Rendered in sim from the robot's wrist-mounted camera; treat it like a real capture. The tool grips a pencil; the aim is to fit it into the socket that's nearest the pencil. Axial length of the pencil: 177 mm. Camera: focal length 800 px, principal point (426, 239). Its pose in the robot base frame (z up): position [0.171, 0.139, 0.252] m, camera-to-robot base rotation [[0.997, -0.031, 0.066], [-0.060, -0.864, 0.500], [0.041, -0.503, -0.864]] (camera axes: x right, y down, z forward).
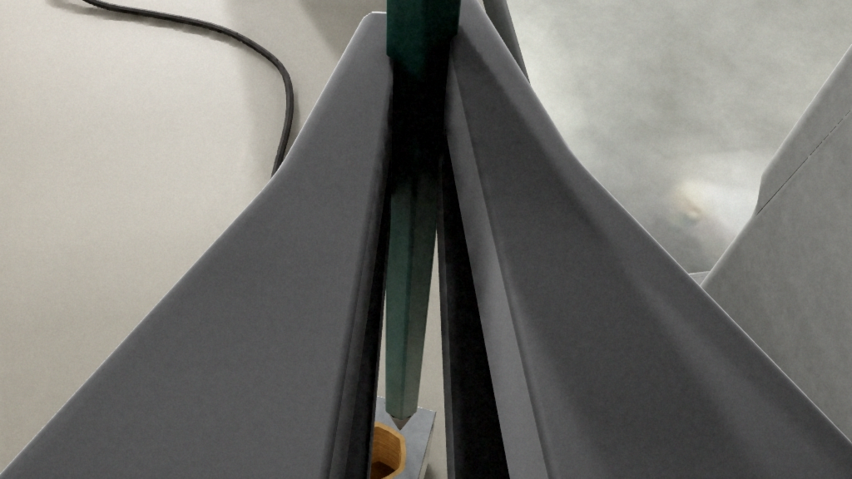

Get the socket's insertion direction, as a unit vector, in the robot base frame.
[0.00, 0.00, -1.00]
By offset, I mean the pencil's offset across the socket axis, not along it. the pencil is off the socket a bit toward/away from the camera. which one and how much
away, 4.2 mm
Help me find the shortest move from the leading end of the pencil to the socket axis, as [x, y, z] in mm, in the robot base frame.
[-5.6, -4.0, 0.0]
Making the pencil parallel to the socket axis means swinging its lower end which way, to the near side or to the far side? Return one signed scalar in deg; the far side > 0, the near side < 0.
0.7
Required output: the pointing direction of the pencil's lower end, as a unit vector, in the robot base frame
[0.00, -0.01, -1.00]
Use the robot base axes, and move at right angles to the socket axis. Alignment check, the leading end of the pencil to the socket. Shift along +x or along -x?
-x
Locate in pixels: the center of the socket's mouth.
(376, 453)
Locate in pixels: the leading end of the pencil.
(399, 429)
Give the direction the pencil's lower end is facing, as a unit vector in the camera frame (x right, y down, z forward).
[-0.04, 0.51, 0.86]
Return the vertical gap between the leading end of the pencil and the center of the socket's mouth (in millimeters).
4.3 mm
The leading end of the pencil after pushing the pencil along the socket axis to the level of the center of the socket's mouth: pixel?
(399, 435)
